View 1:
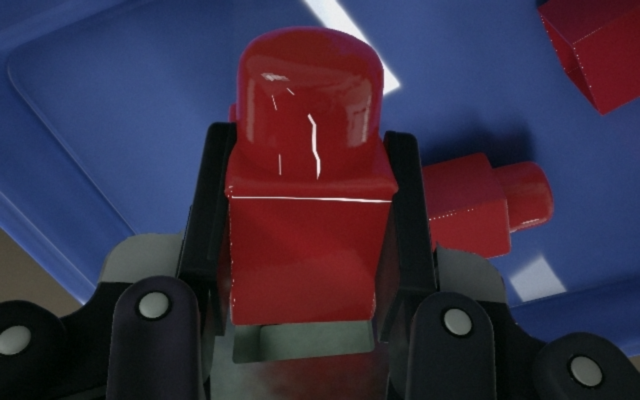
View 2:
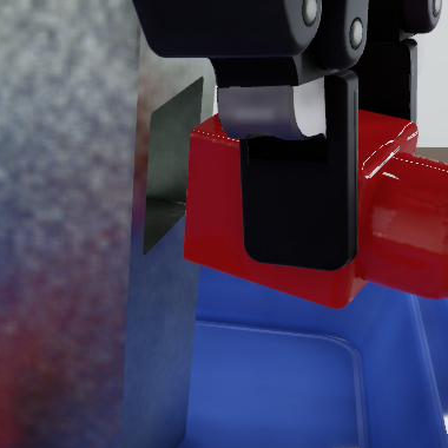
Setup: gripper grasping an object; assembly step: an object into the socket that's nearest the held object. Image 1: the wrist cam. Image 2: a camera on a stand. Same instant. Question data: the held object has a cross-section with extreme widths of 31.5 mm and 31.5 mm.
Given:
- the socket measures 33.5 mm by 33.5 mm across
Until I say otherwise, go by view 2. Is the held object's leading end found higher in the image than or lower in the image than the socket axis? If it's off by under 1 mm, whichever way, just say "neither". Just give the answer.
neither
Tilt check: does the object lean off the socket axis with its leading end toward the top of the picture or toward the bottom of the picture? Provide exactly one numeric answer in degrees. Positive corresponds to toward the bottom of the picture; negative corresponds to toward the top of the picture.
-4.6
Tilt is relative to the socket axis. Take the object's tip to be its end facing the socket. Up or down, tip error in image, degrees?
Up 4.6°
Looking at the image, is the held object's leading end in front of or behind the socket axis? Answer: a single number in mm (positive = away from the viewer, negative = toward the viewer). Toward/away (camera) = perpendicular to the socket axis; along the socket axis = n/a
-0.5
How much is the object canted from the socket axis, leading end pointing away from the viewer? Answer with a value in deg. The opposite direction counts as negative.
8.7
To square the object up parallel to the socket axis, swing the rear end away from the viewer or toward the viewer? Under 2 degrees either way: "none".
Away
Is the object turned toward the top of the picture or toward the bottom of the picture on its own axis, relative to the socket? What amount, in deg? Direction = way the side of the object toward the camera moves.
3.9 degrees down
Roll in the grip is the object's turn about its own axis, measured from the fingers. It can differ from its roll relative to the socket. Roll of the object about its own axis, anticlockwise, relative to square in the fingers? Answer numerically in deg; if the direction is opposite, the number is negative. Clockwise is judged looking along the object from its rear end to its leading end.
5.6
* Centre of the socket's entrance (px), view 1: x=302, y=301
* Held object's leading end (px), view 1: x=298, y=271
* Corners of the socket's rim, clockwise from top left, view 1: x=242, y=259, x=361, y=248, x=375, y=351, x=231, y=364
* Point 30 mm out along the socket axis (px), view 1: x=285, y=213
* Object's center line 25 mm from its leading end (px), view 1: x=303, y=189
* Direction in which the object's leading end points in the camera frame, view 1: [-0.07, 0.78, 0.63]
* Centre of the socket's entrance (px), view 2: x=174, y=163
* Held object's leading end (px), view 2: x=221, y=172
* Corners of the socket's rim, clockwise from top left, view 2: x=150, y=113, x=204, y=74, x=193, y=205, x=142, y=257
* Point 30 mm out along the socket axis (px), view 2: x=302, y=187
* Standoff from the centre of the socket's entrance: 11.4 mm
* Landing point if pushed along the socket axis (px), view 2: x=173, y=163
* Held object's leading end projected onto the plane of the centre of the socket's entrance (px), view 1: x=304, y=301
